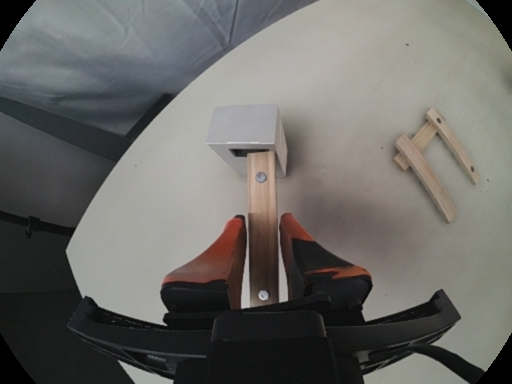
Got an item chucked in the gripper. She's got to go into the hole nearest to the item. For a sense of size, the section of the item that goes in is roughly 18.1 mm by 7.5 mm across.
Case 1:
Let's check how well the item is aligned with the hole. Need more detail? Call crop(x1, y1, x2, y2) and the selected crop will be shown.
crop(200, 120, 320, 240)
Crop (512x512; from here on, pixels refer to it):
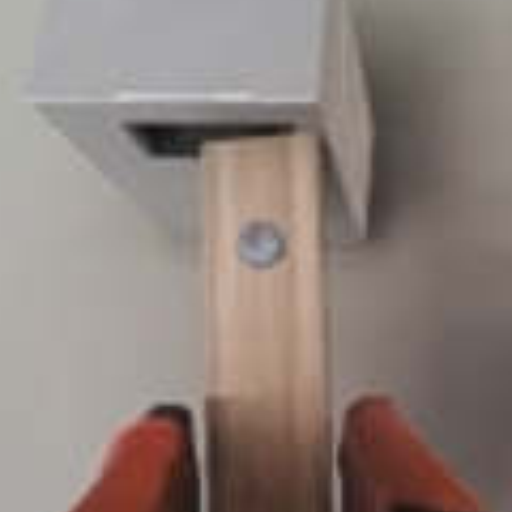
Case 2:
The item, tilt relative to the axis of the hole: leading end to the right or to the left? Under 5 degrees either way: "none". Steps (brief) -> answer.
Leading end at [261, 145]
50 mm back along its center line: [271, 460]
If it were straight, that would be at [224, 458]
The difference has a component of 45.8 px to the right
At about 6.7 px/mm, that's 45.8 / 6.7 = 6.8 mm
Its back end leans asin(6.8 / 50) = 8° that way, so its leading end points to the left
Final answer: left
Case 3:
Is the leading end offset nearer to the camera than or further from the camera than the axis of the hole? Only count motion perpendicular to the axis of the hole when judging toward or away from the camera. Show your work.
Leading end at [261, 145], hole at [215, 141]
Gap along the axis ≈ 1.3 mm
Pushed straight in, it lands at [262, 137]
Its miss has a component of 10.0 px nearer to the camera
Scale that way ≈ 2.25 px/mm
Offset = 10.0 / 2.25 = 4.4 mm
Final answer: nearer
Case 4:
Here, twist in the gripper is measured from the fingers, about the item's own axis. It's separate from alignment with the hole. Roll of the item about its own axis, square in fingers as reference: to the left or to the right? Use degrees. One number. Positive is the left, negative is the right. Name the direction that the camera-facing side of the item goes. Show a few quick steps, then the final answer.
Across its leading end, its midline runs from [207, 150] to [317, 140]
Square in the fingers, that would run from [205, 146] to [318, 144]
So it's rolled about 10° to the left
Final answer: 10
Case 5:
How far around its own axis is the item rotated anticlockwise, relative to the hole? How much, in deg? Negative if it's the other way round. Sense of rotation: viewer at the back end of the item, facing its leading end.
-2
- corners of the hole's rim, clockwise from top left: [135, 125], [279, 127], [293, 158], [160, 155]
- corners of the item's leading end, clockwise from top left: [201, 141], [315, 131], [320, 149], [212, 158]
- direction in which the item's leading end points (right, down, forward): [-0.02, -0.98, 0.21]
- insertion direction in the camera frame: [0.12, -0.98, 0.19]
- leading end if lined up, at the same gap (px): [214, 149]
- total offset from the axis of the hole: 8.8 mm
